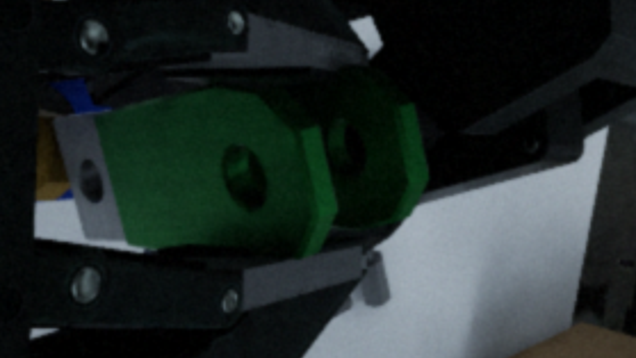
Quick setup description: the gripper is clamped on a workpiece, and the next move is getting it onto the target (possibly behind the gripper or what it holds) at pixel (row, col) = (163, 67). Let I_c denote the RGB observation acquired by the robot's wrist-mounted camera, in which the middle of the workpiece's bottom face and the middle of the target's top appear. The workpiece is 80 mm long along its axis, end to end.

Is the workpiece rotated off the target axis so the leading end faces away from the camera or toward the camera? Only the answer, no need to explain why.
Away
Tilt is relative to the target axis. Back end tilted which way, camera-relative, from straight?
Toward the camera.
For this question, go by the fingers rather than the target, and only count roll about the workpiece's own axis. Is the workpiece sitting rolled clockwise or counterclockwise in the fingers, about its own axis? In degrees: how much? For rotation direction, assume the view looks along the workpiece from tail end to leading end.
Counterclockwise, 14 degrees
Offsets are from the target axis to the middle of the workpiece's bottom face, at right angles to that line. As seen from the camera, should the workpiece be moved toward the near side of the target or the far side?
near
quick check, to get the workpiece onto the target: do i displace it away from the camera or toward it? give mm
toward the camera, 5 mm
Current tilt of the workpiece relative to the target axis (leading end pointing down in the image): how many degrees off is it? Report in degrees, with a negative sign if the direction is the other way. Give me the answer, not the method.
9
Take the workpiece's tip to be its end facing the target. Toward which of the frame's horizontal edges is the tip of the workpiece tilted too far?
Toward the bottom edge
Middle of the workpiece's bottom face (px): [119, 168]
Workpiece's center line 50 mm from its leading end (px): [260, 161]
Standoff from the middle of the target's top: 7 mm
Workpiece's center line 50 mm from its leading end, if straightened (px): [309, 222]
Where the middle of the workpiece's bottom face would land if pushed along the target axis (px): [94, 161]
